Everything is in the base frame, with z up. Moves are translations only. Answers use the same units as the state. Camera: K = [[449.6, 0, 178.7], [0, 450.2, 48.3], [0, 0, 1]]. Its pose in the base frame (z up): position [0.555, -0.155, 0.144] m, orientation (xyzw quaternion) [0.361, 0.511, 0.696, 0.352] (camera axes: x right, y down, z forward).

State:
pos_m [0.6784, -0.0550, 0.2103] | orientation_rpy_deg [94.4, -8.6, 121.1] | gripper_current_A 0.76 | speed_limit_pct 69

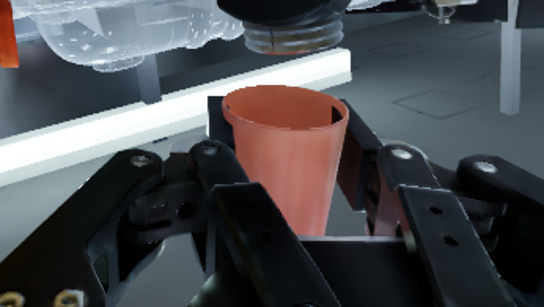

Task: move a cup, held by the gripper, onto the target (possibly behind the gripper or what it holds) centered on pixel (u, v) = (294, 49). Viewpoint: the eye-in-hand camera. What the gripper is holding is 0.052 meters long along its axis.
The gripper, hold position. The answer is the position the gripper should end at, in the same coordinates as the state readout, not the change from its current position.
[0.6784, -0.0550, 0.2103]
